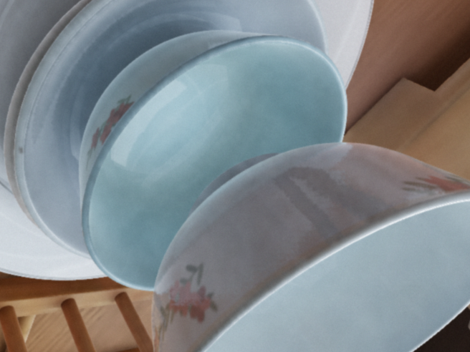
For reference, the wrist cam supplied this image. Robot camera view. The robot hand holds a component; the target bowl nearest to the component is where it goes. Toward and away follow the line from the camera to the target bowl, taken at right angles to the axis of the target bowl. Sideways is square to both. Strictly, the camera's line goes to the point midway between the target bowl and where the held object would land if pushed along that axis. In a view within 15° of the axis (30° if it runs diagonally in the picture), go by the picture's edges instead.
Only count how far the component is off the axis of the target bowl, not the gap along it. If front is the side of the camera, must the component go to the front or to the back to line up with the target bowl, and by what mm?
To the front, 4.6 mm.
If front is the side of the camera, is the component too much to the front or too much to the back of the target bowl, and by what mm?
Too much to the back, 4.6 mm.
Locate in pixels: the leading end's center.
[248, 206]
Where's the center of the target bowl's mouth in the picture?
[227, 181]
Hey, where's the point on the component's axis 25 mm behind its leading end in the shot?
[284, 257]
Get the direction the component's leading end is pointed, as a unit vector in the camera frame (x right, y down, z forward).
[-0.37, -0.63, 0.68]
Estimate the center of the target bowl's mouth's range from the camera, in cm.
18.0 cm
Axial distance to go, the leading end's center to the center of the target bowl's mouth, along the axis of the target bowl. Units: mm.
11.7 mm
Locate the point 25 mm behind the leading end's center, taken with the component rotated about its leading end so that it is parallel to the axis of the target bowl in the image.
[290, 253]
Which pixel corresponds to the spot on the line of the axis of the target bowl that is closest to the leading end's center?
[244, 200]
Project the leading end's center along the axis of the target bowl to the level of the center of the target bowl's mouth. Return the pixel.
[231, 187]
